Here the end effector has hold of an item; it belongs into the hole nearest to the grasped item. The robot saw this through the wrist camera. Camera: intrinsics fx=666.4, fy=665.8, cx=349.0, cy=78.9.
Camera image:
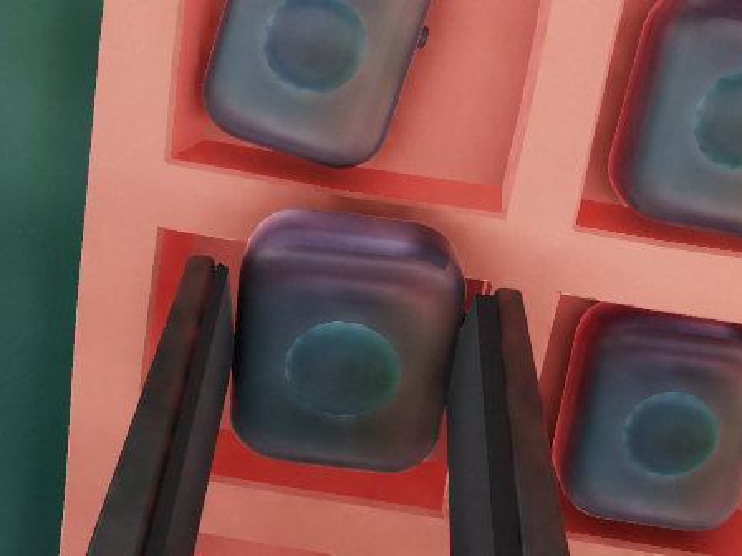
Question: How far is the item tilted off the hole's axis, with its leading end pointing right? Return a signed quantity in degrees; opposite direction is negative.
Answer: -1
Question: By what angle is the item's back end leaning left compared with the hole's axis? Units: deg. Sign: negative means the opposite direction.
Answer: -1
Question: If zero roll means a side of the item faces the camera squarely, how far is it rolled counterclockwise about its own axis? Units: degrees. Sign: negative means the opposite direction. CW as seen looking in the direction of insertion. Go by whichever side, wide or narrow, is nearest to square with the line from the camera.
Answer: -3
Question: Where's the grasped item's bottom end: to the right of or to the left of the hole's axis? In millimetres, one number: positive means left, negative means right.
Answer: -6.1
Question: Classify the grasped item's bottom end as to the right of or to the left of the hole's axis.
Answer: Right
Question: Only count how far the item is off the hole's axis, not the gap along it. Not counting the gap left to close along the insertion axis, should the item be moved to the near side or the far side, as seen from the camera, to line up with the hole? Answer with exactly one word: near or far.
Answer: far
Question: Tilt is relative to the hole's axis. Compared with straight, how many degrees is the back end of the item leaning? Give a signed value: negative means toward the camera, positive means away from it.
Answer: +8°
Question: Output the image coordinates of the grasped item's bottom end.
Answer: (345, 324)
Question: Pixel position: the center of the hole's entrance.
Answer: (307, 377)
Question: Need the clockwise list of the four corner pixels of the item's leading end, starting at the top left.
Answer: (252, 198), (468, 224), (428, 437), (235, 414)
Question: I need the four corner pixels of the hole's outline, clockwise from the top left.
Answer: (162, 227), (493, 282), (444, 517), (135, 464)
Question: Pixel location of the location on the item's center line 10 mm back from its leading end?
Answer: (342, 361)
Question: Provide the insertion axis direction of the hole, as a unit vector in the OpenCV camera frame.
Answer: [0.04, -0.16, 0.99]
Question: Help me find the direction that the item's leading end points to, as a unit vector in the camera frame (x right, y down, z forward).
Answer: [0.04, -0.29, 0.95]
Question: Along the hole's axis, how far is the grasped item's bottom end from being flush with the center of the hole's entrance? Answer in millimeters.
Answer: 10.9 mm
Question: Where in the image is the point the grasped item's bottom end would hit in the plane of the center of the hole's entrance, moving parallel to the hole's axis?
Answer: (347, 296)
